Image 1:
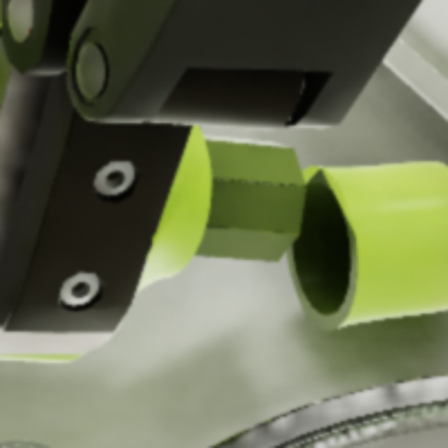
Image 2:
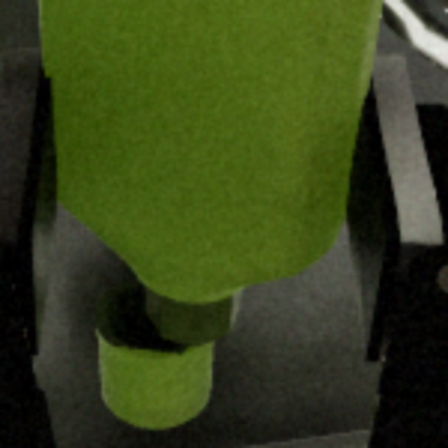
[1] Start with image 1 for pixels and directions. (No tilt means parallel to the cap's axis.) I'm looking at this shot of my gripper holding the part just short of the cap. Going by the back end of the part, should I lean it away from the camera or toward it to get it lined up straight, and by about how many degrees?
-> Away from the camera, 6°
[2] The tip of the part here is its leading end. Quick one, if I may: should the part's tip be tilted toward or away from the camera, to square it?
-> Toward
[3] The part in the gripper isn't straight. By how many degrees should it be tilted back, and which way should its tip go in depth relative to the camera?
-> 6°, tip toward the camera
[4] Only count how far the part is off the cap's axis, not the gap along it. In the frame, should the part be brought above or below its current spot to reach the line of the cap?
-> Below
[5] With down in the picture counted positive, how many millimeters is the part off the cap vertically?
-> -6 mm
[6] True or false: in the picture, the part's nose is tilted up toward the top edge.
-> False
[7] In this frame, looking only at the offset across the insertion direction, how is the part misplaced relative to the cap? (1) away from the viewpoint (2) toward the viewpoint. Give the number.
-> 1
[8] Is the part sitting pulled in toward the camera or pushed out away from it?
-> Pushed out away from the camera, 2 mm.
